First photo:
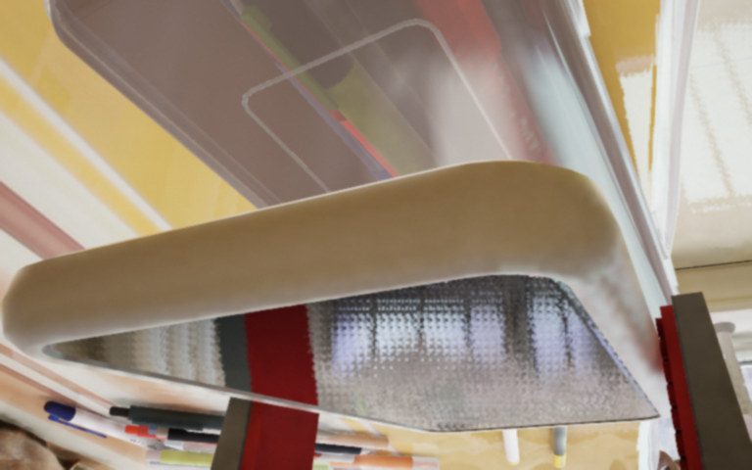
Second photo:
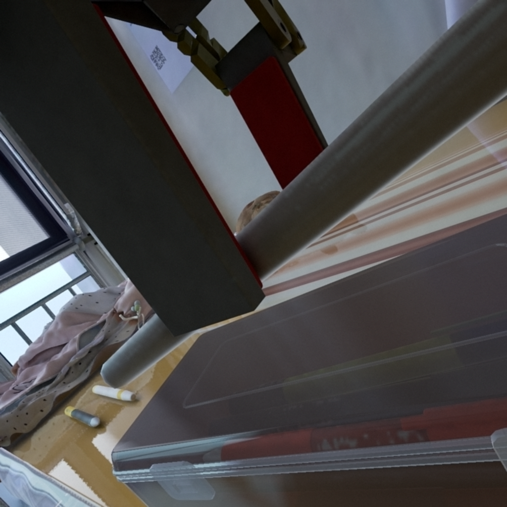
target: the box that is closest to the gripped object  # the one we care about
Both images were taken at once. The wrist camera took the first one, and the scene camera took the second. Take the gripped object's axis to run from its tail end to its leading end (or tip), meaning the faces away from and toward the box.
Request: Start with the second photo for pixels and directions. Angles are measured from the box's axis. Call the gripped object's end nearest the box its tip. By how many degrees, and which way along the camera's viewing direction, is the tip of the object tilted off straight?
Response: 9° toward the camera

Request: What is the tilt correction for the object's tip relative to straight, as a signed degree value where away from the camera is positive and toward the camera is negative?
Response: +9°

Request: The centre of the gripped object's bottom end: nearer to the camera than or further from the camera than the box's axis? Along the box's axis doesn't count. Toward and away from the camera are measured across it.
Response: nearer

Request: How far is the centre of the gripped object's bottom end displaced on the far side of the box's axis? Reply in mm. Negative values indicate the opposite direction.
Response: -7.0

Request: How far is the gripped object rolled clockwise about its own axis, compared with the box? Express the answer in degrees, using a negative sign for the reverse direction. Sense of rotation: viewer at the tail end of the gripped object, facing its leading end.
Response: 3

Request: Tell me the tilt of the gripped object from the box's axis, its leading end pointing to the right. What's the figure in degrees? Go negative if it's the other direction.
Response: 9

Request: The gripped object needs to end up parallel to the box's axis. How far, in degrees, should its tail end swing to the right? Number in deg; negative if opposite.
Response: 9
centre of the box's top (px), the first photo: [458, 231]
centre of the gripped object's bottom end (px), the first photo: [457, 344]
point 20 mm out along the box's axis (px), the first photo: [463, 305]
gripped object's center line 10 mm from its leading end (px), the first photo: [461, 395]
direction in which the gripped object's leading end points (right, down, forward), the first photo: [-0.02, -0.93, 0.37]
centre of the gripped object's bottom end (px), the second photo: [293, 240]
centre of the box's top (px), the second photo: [320, 332]
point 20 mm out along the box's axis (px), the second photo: [290, 286]
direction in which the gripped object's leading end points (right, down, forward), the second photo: [0.66, 0.75, 0.02]
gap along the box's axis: 34.4 mm
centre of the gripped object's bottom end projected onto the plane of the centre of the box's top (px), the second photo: [349, 328]
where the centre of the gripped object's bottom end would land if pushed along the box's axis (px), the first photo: [449, 205]
